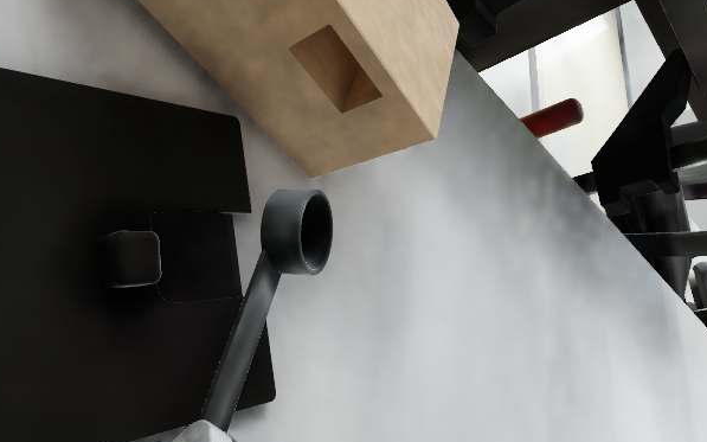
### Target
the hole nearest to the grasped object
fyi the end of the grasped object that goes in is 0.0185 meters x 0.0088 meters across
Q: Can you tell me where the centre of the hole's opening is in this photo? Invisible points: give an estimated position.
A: (336, 72)
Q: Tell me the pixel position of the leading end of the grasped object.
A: (310, 197)
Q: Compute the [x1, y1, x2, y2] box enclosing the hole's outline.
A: [287, 23, 383, 113]
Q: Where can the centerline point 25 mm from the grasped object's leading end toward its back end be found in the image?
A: (277, 294)
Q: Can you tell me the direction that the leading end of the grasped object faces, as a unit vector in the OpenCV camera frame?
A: [0.28, -0.83, 0.47]
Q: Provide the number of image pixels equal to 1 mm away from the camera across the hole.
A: 3.3
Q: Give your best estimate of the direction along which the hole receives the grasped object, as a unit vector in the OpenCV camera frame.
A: [0.29, -0.83, 0.48]
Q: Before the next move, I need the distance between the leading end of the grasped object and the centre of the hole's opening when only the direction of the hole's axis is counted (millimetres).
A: 32.2
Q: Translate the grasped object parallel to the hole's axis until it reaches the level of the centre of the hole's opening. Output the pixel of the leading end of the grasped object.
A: (343, 100)
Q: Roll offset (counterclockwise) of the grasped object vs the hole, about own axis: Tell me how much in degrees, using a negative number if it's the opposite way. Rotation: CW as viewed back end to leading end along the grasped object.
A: -20
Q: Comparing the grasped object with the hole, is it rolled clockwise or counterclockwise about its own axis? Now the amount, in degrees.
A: 20° clockwise
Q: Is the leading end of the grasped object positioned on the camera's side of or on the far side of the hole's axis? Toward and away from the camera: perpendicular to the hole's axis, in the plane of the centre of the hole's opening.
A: Far side
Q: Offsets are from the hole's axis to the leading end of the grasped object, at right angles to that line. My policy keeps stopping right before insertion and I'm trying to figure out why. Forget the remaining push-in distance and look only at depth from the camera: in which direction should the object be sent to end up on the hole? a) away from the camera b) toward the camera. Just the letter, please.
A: b
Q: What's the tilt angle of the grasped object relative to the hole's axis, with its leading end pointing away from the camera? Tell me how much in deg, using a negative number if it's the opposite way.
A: -1
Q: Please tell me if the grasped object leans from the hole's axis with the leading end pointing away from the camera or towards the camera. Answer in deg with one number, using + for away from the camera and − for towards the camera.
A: -1
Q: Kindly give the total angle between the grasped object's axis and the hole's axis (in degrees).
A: 1
